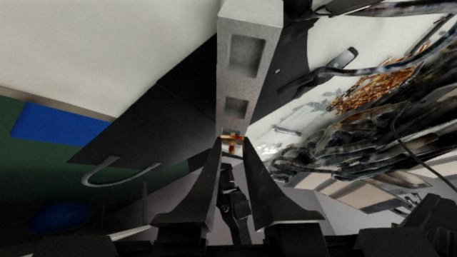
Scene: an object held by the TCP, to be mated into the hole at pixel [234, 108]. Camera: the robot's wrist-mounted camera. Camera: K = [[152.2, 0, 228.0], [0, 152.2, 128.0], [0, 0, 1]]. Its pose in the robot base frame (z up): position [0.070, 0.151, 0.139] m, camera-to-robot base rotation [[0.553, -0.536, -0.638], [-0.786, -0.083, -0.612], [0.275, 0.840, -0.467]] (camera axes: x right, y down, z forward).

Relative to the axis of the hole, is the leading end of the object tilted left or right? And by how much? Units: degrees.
Left, 8°

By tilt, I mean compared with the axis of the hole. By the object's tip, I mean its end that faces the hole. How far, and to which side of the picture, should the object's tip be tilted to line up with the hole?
8° to the right

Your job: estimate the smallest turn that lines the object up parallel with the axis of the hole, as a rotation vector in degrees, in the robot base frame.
[-13, 7, -7]

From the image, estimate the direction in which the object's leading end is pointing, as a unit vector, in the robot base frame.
[0.36, -0.17, -0.92]

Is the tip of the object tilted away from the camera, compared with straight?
No

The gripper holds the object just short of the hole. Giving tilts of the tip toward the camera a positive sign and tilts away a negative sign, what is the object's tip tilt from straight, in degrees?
+15°

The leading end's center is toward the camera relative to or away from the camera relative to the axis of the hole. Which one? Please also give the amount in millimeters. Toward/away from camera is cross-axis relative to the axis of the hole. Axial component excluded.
Away, 17.7 mm

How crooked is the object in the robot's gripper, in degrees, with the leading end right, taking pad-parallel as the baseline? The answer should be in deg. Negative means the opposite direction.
+5

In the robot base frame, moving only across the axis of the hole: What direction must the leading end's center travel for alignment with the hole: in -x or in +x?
+x

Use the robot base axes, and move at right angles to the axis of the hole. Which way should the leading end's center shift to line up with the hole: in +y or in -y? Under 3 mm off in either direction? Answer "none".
+y
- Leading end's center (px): (232, 133)
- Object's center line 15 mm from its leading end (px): (231, 149)
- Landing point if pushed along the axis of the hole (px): (235, 120)
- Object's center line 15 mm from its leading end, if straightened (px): (229, 147)
